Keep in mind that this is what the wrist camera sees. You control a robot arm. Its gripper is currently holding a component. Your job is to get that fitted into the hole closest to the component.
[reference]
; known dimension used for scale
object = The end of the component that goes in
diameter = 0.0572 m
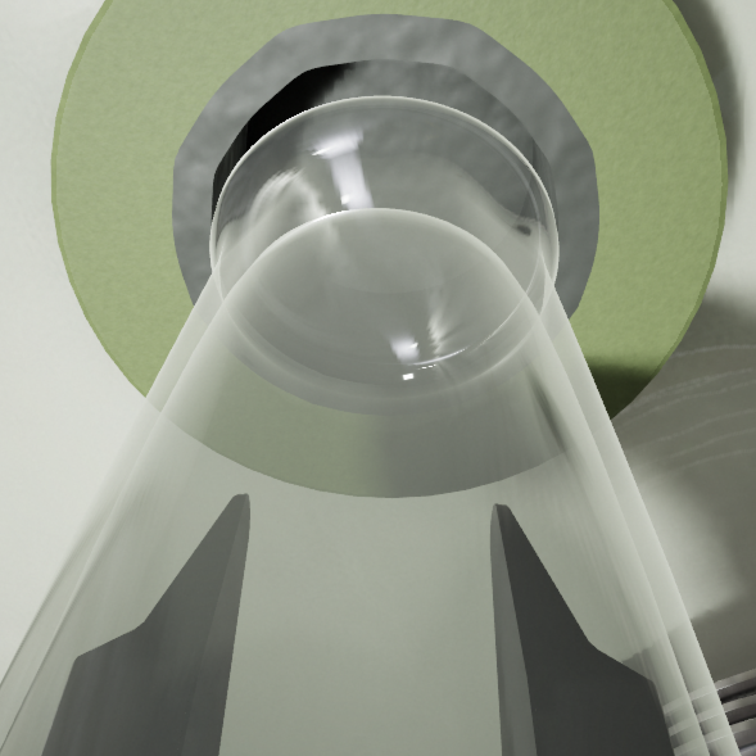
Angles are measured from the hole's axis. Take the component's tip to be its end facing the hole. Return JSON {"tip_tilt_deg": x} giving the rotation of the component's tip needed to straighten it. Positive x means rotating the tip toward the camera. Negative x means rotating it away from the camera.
{"tip_tilt_deg": -11.8}
